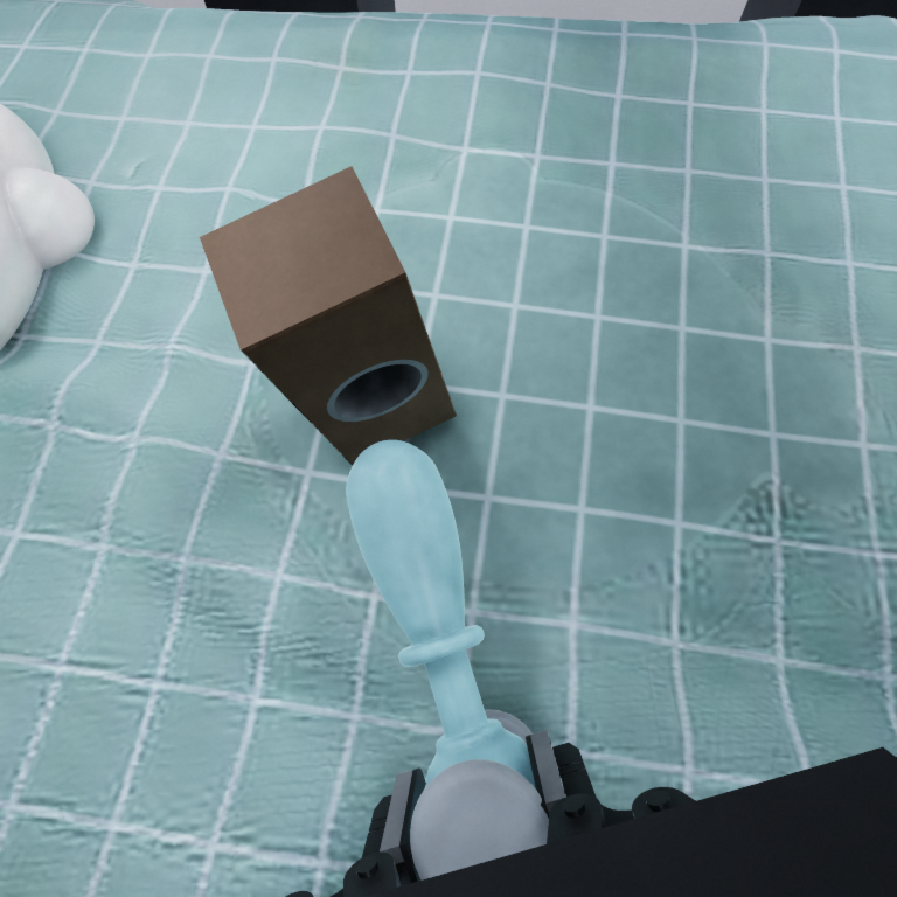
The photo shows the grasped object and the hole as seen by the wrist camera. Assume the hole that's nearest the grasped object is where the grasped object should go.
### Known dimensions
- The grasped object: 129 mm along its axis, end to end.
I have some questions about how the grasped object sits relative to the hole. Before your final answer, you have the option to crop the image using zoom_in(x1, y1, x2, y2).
zoom_in(130, 160, 660, 690)
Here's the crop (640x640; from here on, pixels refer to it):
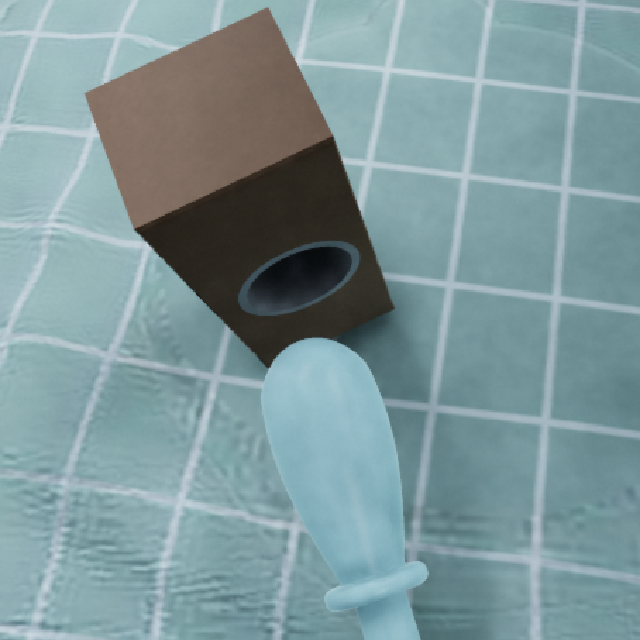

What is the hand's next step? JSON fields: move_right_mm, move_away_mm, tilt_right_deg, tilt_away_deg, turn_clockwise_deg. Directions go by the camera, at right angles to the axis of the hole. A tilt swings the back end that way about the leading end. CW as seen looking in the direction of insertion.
{"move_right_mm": 6.4, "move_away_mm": 9.7, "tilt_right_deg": 7, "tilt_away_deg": -8, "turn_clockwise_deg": 0}

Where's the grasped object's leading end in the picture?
(302, 341)

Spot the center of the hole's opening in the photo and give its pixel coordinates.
(300, 280)

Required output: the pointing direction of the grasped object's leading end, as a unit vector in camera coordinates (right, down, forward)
[-0.30, -0.93, 0.22]

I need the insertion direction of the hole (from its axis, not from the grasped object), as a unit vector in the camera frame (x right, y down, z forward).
[-0.40, -0.85, 0.35]

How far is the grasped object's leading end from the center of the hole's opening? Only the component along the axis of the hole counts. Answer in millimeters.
22.5 mm

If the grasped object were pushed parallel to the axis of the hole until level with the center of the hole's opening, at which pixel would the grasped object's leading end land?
(273, 274)
